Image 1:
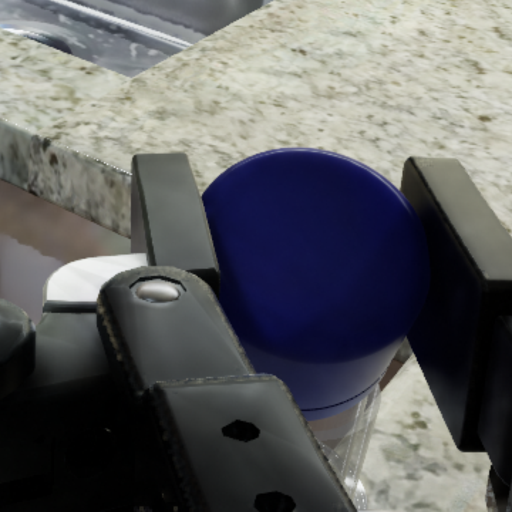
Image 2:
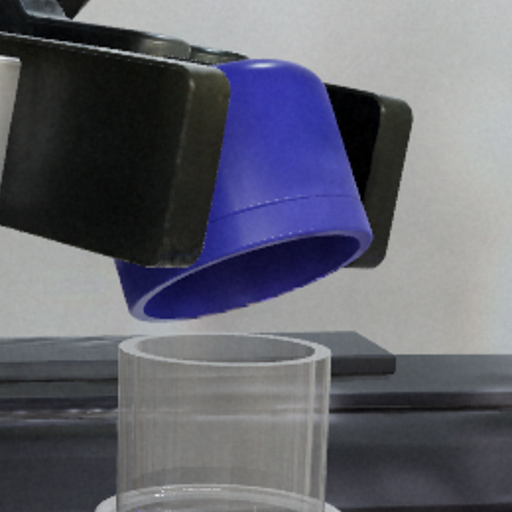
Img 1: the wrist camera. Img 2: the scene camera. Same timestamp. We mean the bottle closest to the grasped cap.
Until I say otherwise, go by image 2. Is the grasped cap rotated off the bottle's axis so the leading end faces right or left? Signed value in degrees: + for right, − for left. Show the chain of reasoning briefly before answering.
Leading end at (251, 278)
10 mm back along its center line: (226, 200)
If it were straight, that would be at (254, 193)
The difference has a component of 27.4 px left
At about 8.51 px/mm, that's 27.4 / 8.51 = 3.2 mm
Its upper end leans asin(3.2 / 10) = 19° that way, so its leading end points right
Answer: 19
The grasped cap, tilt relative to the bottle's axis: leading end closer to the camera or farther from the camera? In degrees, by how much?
20° closer
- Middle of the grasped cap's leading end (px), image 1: (284, 319)
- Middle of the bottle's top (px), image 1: (288, 378)
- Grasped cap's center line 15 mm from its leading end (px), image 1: (303, 266)
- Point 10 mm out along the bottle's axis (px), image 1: (301, 320)
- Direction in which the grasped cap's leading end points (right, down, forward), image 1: [-0.01, 0.55, 0.84]
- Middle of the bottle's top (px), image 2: (224, 347)
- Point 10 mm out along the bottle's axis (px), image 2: (227, 264)
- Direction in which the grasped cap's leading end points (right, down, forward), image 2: [0.28, 0.95, -0.16]
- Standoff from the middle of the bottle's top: 8.3 mm
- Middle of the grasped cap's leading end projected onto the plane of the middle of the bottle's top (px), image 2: (248, 348)
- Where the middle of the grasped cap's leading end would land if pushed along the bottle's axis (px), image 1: (273, 367)
